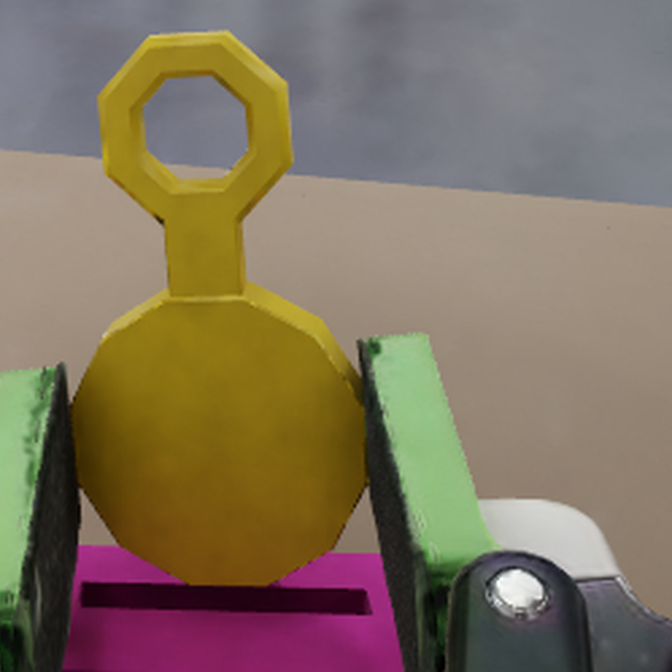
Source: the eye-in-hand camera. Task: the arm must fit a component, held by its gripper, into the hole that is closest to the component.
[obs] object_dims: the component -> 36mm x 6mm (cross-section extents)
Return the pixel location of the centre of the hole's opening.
(224, 598)

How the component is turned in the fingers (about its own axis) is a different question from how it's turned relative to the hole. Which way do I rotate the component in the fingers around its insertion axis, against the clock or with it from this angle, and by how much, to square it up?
Against the clock, 10°

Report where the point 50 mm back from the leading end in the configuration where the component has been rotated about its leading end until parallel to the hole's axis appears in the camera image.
(246, 168)

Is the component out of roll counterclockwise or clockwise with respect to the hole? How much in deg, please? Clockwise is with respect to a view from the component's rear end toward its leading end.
Clockwise, 11°

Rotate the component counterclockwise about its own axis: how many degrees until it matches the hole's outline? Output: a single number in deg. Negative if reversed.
11

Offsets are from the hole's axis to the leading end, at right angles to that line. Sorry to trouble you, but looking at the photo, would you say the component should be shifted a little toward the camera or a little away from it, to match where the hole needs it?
away

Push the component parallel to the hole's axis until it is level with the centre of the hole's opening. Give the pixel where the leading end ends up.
(230, 607)

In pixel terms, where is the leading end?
(231, 573)

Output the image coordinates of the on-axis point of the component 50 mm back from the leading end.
(199, 177)

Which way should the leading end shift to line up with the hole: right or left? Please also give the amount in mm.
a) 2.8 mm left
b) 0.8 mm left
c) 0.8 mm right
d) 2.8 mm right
b

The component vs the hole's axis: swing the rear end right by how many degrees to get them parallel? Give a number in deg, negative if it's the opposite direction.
7

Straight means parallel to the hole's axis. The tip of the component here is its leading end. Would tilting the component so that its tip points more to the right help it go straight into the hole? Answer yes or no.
no

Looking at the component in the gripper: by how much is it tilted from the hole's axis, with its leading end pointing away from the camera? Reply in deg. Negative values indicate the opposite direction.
6

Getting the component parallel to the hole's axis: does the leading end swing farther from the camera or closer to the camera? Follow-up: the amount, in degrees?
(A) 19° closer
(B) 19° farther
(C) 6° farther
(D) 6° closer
D

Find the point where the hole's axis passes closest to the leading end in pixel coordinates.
(225, 564)

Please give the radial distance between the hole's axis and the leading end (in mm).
2.4 mm
